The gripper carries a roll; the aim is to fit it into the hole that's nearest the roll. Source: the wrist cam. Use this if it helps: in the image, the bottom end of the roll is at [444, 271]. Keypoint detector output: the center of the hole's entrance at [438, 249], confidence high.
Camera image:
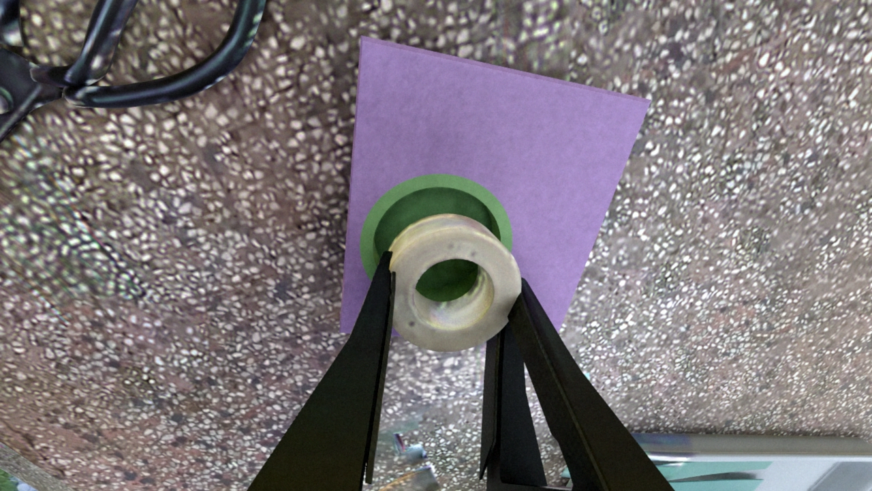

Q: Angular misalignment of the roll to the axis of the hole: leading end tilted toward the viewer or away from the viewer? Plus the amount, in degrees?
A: away, 3 deg
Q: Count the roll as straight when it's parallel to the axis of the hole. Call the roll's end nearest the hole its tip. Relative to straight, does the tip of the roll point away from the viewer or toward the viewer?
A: away
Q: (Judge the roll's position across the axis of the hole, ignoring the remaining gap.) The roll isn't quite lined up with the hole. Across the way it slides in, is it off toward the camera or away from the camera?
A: away
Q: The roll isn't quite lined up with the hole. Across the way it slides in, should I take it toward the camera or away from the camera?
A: toward
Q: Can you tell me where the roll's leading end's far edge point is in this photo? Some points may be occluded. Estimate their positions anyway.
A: [459, 319]
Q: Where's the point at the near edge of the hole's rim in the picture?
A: [419, 188]
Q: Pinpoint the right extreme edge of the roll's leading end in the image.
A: [501, 252]
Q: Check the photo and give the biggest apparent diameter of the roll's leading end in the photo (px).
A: 120 px
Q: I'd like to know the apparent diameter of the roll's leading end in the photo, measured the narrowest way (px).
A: 107 px
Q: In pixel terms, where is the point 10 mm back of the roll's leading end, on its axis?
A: [449, 284]
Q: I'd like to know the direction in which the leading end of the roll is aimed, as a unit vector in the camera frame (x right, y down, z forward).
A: [-0.15, -0.35, 0.92]
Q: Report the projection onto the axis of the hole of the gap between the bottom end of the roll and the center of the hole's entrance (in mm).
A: 3.1 mm
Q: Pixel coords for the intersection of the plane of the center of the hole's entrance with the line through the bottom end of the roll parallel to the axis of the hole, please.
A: [443, 266]
